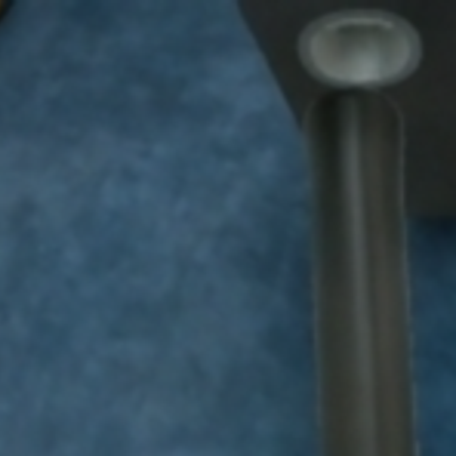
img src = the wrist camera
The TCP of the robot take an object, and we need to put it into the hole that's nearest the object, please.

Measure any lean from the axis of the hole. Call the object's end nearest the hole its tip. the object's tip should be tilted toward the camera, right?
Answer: yes

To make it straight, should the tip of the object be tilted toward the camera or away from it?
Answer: The tip should be tilted 3.3° toward the camera.

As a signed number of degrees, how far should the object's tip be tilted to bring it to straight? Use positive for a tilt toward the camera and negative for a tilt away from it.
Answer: +3.3°

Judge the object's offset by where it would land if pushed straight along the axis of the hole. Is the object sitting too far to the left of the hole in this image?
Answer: Yes
